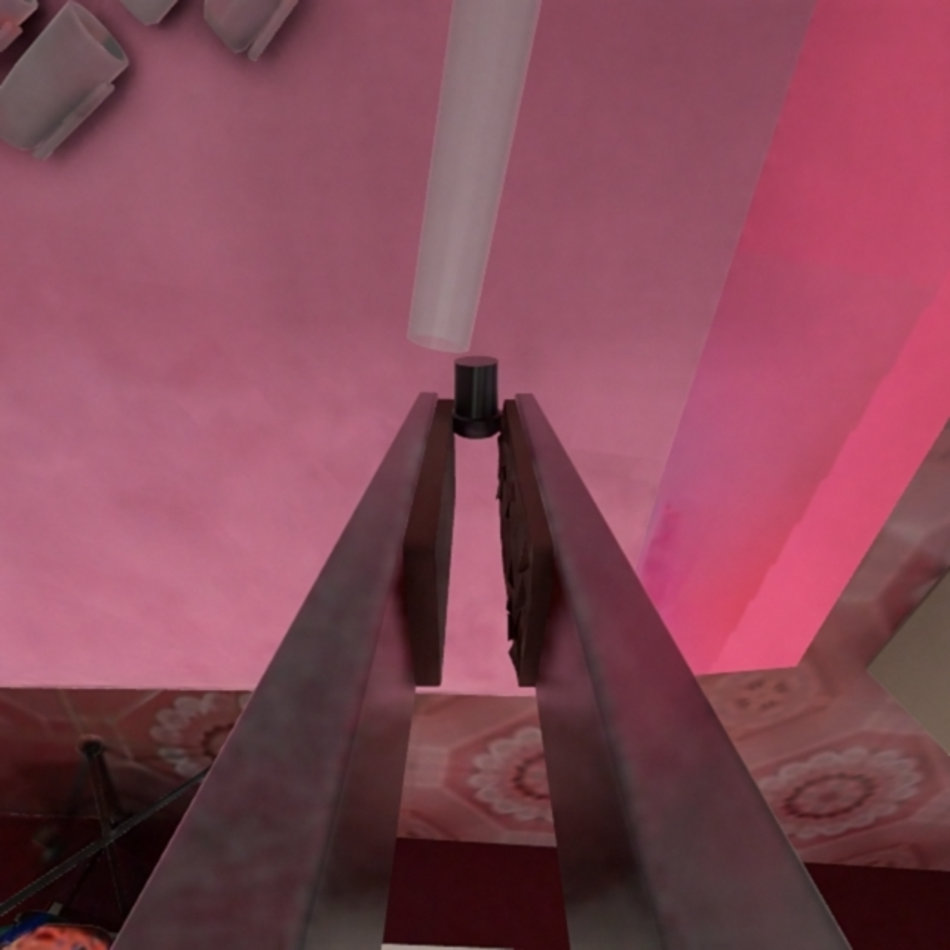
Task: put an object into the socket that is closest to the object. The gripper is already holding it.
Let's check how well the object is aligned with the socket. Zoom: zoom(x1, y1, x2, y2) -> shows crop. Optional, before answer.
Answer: zoom(380, 280, 570, 470)
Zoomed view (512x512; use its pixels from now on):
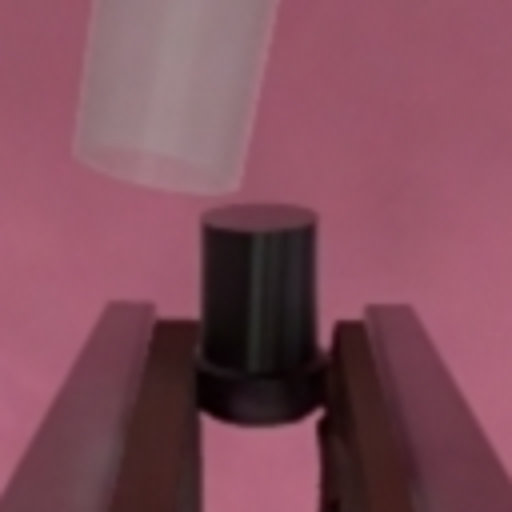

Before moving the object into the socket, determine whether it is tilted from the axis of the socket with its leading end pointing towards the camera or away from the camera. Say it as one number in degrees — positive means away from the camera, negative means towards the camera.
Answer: 0

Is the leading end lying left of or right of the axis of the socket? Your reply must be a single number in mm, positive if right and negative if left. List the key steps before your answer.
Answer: Leading end at [258, 216], socket at [156, 168]
Gap along the axis ≈ 1.5 mm
Pushed straight in, it lands at [264, 191]
Its miss has a component of 110.2 px right
Scale that way ≈ 17.64 px/mm
Offset = 110.2 / 17.64 = 6.2 mm
=> 6.2

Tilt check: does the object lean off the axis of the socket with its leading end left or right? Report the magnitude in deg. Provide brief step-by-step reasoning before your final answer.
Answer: Leading end at [258, 216]
10 mm back along its center line: [259, 378]
If it were straight, that would be at [224, 374]
The difference has a component of 35.7 px right
At about 16.02 px/mm, that's 35.7 / 16.02 = 2.2 mm
Its tail end leans asin(2.2 / 10) = 13° that way, so its leading end points left
=> Left, 13°
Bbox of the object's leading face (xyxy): [198, 202, 319, 231]
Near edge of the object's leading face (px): [258, 231]
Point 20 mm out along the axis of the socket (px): [103, 478]
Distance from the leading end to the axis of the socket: 6.3 mm
